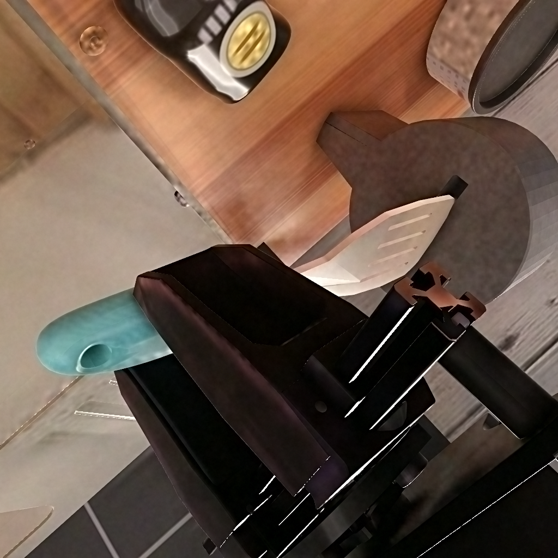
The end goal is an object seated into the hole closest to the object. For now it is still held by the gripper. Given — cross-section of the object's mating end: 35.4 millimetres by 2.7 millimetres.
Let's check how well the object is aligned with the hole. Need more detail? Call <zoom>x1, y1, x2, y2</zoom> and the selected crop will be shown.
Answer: <zoom>298, 90, 558, 350</zoom>
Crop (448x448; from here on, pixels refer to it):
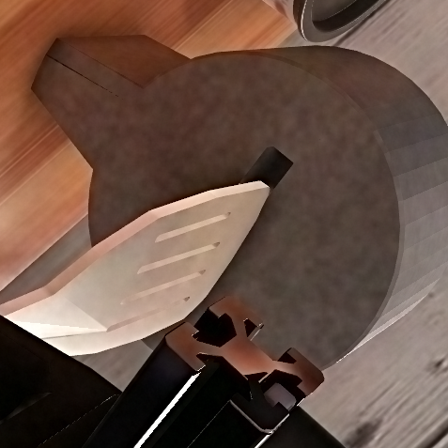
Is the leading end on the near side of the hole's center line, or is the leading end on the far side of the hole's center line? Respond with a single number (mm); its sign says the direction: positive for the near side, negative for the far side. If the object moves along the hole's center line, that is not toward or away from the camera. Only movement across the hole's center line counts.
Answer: 0
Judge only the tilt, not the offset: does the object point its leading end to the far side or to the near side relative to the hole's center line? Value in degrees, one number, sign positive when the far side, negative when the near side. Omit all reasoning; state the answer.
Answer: -1
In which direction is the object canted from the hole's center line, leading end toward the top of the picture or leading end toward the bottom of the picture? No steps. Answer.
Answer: down
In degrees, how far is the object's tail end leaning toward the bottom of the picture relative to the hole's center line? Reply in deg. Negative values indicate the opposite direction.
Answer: -2
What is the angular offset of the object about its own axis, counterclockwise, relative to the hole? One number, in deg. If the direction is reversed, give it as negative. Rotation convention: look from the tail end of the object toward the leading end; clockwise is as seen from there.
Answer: 6
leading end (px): (233, 248)
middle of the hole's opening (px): (225, 227)
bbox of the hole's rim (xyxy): [165, 142, 294, 302]
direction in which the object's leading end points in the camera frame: [0.70, -0.22, 0.68]
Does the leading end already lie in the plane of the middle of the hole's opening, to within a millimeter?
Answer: yes
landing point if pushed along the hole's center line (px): (234, 248)
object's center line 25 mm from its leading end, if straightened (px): (171, 272)
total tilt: 2 degrees
